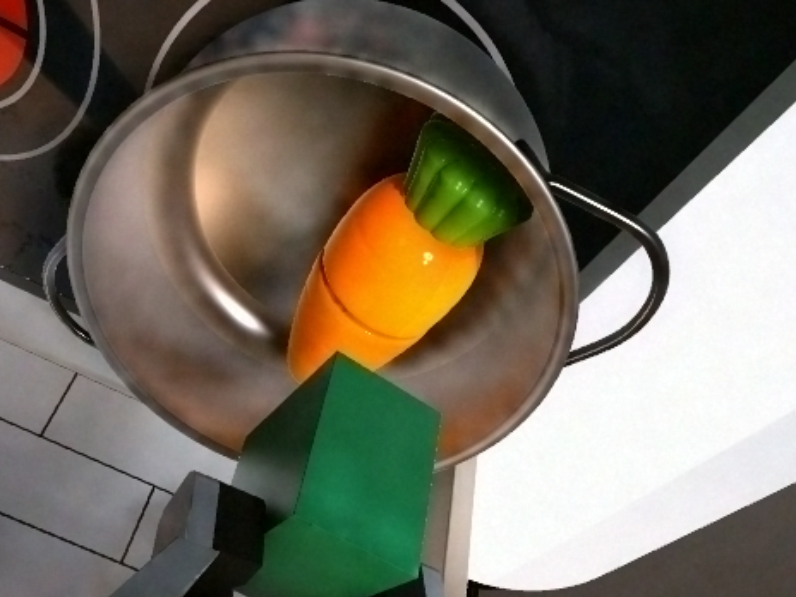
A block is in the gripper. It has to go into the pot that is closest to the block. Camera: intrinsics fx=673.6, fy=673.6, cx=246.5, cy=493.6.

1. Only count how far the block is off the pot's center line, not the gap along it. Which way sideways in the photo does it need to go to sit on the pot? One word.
left
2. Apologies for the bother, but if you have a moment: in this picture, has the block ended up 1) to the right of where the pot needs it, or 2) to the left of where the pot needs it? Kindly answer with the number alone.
1
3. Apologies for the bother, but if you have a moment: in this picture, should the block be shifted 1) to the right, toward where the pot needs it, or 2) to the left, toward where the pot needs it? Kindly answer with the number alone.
2
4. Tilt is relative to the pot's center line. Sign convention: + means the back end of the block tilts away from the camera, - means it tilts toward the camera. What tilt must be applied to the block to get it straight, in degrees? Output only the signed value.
-4
